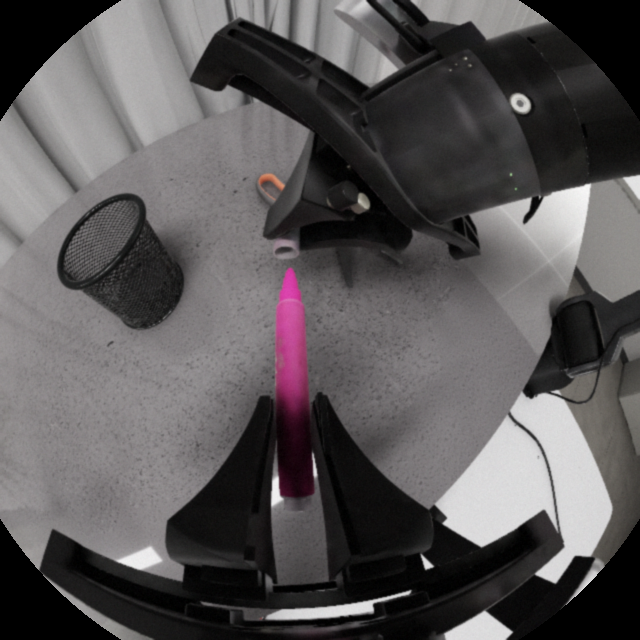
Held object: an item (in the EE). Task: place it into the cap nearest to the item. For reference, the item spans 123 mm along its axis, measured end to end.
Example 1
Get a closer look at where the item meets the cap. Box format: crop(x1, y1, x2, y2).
crop(250, 220, 350, 320)
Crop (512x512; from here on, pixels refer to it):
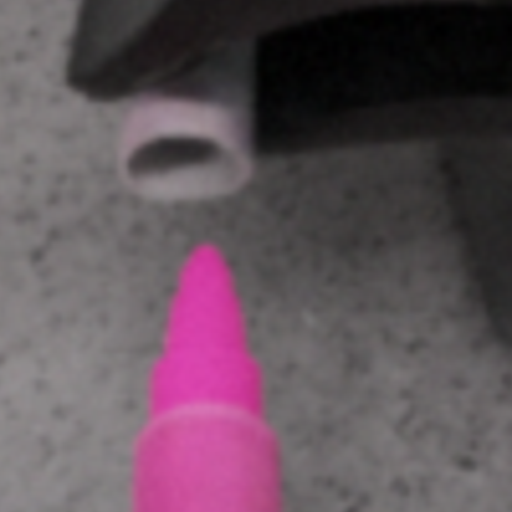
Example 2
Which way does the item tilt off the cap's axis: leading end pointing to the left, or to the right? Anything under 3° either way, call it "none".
none
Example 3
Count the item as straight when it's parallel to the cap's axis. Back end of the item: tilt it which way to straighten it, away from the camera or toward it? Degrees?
Away from the camera, 9°
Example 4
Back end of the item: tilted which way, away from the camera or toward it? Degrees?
Toward the camera, 9°
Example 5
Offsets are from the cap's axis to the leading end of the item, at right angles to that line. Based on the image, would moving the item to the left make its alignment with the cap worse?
No
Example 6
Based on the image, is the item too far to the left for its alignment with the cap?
No
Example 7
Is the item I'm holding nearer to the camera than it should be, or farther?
It's farther than it should be.
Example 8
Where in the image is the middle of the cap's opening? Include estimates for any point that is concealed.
(182, 168)
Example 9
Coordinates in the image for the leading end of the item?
(205, 247)
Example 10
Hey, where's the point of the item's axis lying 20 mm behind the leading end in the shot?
(206, 399)
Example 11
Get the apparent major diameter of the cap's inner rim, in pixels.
112
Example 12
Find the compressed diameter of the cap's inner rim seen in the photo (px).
62
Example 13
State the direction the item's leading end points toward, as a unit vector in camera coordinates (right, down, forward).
[-0.06, -0.89, 0.45]
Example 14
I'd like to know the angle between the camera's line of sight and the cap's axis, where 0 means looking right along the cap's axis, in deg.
57
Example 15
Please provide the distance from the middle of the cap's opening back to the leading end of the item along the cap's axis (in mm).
7.5
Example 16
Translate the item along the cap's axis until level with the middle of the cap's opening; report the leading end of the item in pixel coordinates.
(207, 190)
